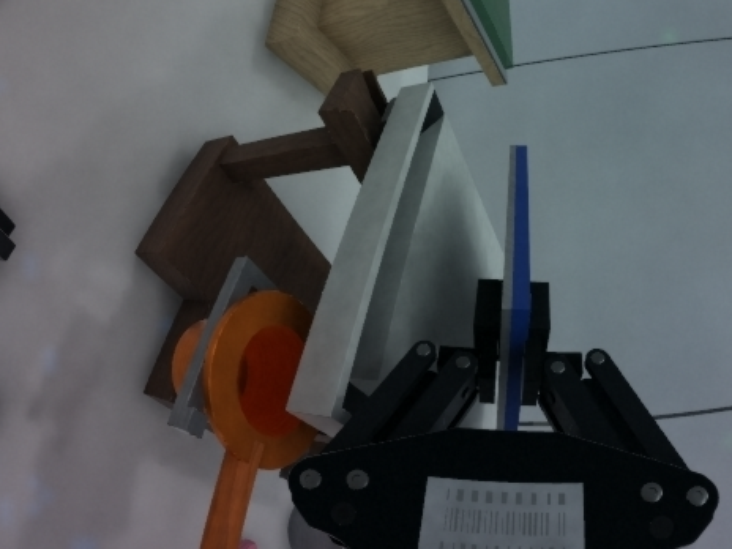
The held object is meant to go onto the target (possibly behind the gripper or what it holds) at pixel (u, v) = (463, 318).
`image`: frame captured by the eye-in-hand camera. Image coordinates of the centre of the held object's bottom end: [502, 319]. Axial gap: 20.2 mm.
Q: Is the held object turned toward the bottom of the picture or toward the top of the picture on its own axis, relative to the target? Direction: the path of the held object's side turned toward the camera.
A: Up

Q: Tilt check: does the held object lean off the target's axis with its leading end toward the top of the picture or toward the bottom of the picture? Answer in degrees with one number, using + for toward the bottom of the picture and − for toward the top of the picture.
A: -5

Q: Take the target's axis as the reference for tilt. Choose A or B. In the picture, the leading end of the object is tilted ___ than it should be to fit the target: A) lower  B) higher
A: B

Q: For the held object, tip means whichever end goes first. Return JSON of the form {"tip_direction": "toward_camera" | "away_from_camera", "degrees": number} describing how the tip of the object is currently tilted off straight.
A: {"tip_direction": "toward_camera", "degrees": 14}

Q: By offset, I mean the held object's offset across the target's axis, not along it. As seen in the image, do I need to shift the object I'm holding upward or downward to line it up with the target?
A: upward

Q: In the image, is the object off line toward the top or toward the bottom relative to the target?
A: Toward the bottom

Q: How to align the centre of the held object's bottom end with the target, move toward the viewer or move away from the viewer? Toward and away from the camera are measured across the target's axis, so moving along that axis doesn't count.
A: Away

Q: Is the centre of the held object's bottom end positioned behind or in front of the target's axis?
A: In front
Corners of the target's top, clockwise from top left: [432, 79], [513, 277], [492, 502], [331, 418]
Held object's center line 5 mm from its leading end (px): [515, 319]
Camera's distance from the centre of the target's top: 20.5 cm
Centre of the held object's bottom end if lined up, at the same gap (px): [509, 316]
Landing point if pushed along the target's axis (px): [453, 321]
